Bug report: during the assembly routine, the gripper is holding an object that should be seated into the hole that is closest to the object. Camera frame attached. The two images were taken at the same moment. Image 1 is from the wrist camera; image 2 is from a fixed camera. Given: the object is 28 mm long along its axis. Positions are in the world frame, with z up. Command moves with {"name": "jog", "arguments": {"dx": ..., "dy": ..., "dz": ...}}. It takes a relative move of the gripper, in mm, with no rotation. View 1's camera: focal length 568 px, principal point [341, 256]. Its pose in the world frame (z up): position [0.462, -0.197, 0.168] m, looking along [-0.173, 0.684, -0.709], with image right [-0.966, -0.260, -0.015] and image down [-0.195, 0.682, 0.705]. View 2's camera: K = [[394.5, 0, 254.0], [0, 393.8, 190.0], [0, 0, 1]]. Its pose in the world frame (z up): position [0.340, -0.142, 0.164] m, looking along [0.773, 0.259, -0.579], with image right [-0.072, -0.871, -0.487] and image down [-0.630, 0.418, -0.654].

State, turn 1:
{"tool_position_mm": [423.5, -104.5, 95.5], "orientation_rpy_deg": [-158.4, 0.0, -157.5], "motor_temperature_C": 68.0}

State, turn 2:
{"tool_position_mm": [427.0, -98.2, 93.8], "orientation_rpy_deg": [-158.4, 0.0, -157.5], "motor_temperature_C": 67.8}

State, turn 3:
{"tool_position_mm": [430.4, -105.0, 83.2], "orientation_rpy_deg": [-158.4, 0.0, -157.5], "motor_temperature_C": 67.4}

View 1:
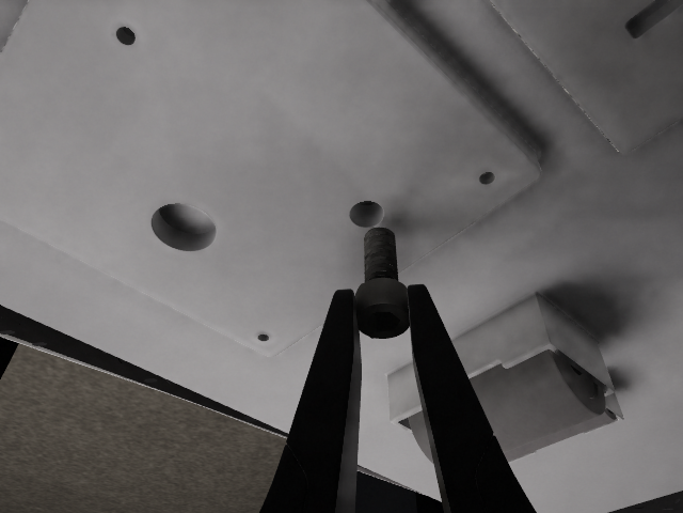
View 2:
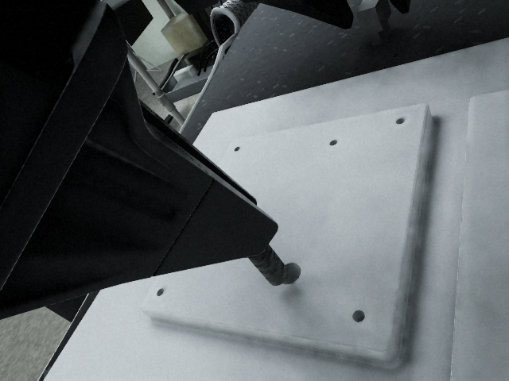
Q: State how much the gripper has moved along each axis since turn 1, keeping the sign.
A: [6.9, -0.5, -12.3]
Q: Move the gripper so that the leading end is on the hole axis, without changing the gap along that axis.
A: {"name": "jog", "arguments": {"dx": 3.9, "dy": -2.1, "dz": 0.0}}
